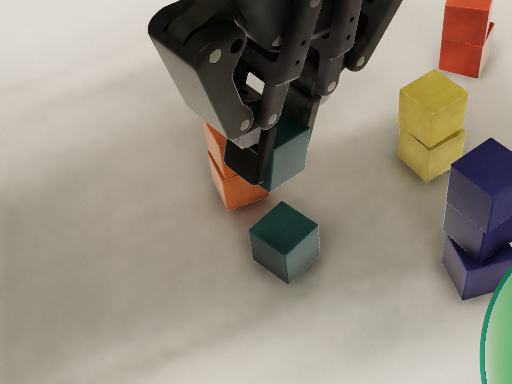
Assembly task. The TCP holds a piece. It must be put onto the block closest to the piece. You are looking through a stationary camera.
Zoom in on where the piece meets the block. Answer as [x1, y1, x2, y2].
[210, 100, 400, 290]
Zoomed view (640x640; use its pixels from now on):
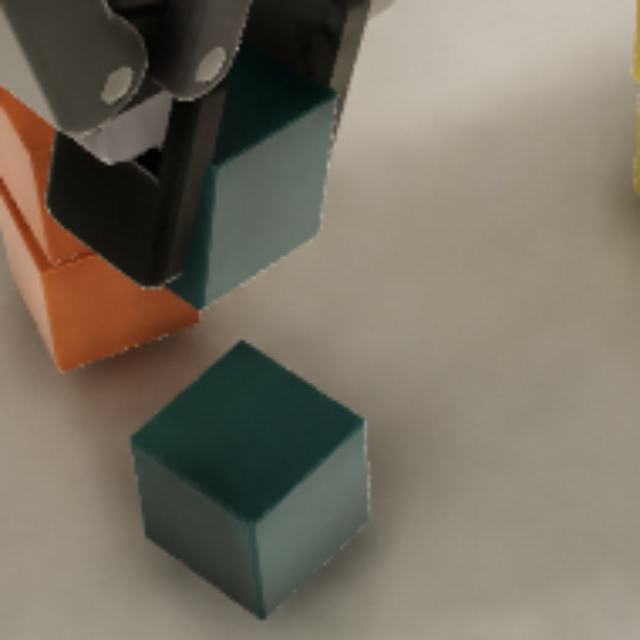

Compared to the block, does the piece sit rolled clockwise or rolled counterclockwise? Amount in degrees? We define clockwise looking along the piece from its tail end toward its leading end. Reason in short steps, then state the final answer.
Across its leading end, its midline runs from (131, 190) to (262, 274)
Matched to the block, that would run from (131, 189) to (262, 274)
So it's rolled about 0°
Answer: 0°

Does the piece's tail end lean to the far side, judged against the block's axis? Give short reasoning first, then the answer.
If it were straight, the piece would be seen about 43° from end-on
It's seen about 51° from end-on
Its tail end leans 51 - 43 = 8° to the far side, so its leading end points to the near side
Answer: yes

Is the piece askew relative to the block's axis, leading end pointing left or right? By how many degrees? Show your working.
Leading end at (195, 231)
10 mm back along its center line: (200, 176)
If it were straight, that would be at (189, 183)
The difference has a component of 11.7 px right
At about 7.2 px/mm, that's 11.7 / 7.2 = 1.6 mm
Its tail end leans asin(1.6 / 10) = 9° that way, so its leading end points left
Answer: left, 9°

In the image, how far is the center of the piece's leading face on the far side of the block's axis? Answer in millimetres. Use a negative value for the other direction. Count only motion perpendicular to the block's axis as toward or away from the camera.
9.1

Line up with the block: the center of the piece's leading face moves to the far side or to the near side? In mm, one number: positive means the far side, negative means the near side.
-9.1

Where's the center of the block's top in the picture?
(246, 427)

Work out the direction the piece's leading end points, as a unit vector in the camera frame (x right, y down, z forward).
[-0.06, 0.75, 0.65]

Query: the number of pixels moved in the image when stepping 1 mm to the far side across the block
5.3

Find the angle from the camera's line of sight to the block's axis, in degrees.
38°

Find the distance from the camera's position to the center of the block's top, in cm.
39.2 cm

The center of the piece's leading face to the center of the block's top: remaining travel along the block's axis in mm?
34.2 mm

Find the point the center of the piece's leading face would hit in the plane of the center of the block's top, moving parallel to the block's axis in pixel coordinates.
(214, 383)
